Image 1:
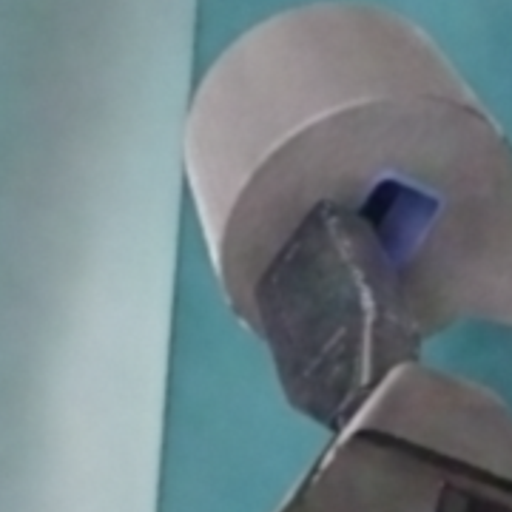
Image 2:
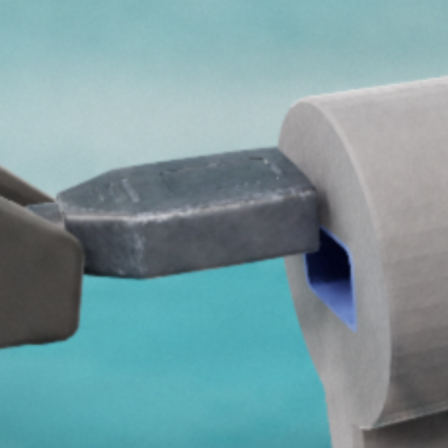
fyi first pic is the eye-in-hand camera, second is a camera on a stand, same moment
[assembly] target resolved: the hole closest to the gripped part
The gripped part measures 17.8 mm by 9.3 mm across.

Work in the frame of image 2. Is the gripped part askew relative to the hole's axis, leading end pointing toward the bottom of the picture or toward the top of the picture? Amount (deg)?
1° down
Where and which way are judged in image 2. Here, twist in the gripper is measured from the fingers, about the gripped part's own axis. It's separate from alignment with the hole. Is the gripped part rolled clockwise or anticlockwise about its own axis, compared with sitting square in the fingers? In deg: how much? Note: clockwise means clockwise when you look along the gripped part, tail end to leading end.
11° clockwise
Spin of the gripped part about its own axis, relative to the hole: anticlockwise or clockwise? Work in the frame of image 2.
clockwise
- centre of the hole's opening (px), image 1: (377, 243)
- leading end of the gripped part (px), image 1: (310, 255)
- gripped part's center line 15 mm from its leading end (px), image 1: (337, 326)
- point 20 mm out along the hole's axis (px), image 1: (425, 337)
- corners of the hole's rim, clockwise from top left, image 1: (380, 175), (444, 199), (374, 304), (312, 286)
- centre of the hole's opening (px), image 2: (327, 268)
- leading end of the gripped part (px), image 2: (300, 196)
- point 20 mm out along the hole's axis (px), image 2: (180, 298)
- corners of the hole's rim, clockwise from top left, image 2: (300, 212), (348, 250), (355, 329), (308, 284)
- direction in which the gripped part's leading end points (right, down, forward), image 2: [0.92, -0.21, 0.33]
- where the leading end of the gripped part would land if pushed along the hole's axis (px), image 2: (310, 194)
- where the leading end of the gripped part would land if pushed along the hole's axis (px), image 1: (307, 248)
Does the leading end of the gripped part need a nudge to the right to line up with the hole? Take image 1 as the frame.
yes
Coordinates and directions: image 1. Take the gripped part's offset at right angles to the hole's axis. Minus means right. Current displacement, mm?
9.0 mm
